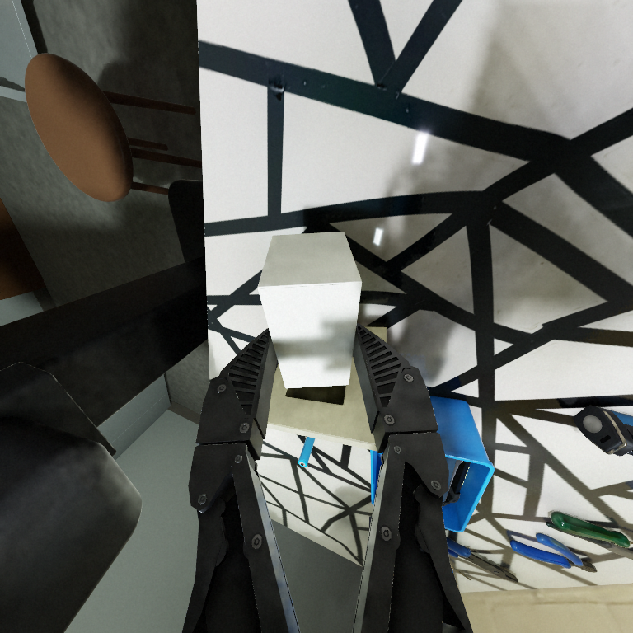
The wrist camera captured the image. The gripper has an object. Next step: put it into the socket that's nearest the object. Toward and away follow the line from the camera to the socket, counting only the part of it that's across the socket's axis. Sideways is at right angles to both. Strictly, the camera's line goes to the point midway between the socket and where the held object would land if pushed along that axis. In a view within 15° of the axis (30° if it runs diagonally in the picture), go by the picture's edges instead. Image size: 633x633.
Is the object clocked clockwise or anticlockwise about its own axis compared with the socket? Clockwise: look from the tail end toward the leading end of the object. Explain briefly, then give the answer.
Across its leading end, its midline runs from (287, 356) to (343, 353)
Matched to the socket, that would run from (289, 349) to (343, 359)
So it's rolled about 16° anticlockwise
So: Anticlockwise

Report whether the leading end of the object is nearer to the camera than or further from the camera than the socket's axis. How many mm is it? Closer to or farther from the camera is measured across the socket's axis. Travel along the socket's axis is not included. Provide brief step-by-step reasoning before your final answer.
Leading end at (315, 354), socket at (320, 365)
Gap along the axis ≈ 19.8 mm
Pushed straight in, it lands at (320, 363)
Its miss has a component of 2.0 px further from the camera
Scale that way ≈ 0.8 px/mm
Offset = 2.0 / 0.8 = 2.5 mm
So: Further, 2.5 mm

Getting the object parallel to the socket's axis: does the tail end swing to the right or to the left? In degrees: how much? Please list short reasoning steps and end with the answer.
Leading end at (315, 354)
50 mm back along its center line: (313, 319)
If it were straight, that would be at (301, 325)
The difference has a component of 13.1 px to the right
At about 1.15 px/mm, that's 13.1 / 1.15 = 11.4 mm
Its tail end leans asin(11.4 / 50) = 13° that way, so its leading end points to the left
So: Left, 13°
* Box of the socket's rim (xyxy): [285, 336, 352, 405]
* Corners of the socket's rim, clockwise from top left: (303, 336), (352, 338), (343, 405), (285, 396)
